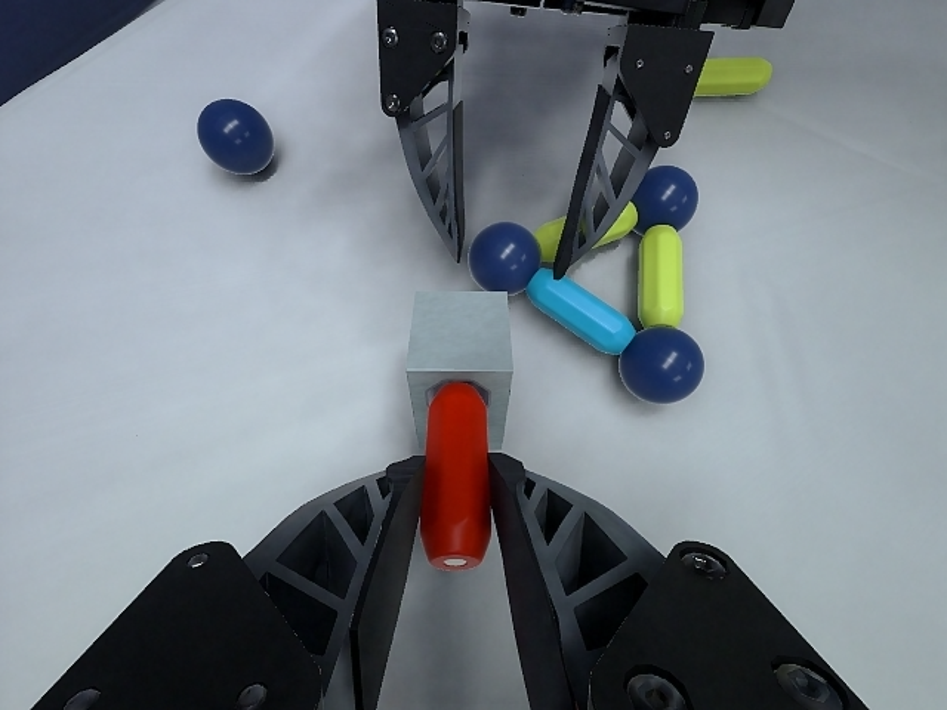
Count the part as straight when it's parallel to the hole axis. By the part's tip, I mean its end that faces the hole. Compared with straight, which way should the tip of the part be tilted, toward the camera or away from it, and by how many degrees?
Toward the camera, 3°
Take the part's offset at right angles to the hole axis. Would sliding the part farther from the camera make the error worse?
No
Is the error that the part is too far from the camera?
No
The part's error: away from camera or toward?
Toward the camera.
